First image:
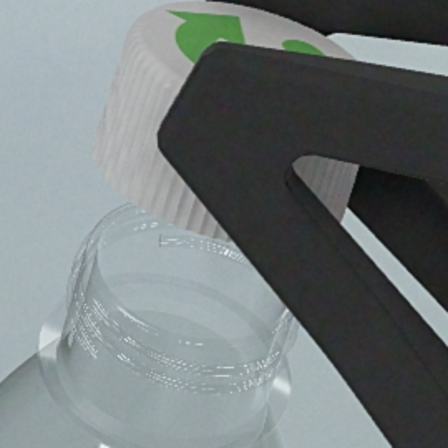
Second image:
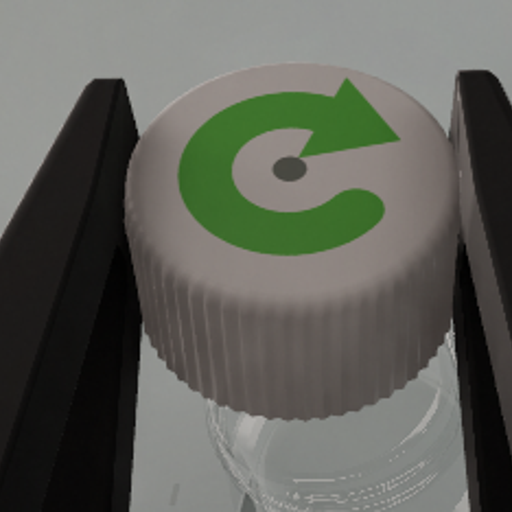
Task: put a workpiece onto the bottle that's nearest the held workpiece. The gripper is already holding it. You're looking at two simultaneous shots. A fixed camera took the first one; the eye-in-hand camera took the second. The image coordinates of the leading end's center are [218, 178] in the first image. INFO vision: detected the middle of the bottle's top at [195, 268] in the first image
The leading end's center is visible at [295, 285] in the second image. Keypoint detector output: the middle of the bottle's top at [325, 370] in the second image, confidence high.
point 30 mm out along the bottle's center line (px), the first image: [251, 83]
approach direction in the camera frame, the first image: [-0.27, 0.78, 0.56]
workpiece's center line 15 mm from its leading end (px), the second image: [290, 183]
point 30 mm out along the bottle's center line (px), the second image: [243, 184]
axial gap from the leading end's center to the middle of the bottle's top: 14 mm
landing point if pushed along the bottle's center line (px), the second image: [330, 366]
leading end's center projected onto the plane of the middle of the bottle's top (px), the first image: [192, 264]
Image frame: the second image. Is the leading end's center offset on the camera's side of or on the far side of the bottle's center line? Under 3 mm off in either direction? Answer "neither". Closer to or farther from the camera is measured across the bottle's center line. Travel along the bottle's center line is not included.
neither
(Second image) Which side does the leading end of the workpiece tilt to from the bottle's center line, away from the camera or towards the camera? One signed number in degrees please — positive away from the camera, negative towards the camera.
5.0
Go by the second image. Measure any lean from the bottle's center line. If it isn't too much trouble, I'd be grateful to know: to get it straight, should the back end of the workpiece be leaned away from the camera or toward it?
Away
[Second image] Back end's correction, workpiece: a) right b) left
b
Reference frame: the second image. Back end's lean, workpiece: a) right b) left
a
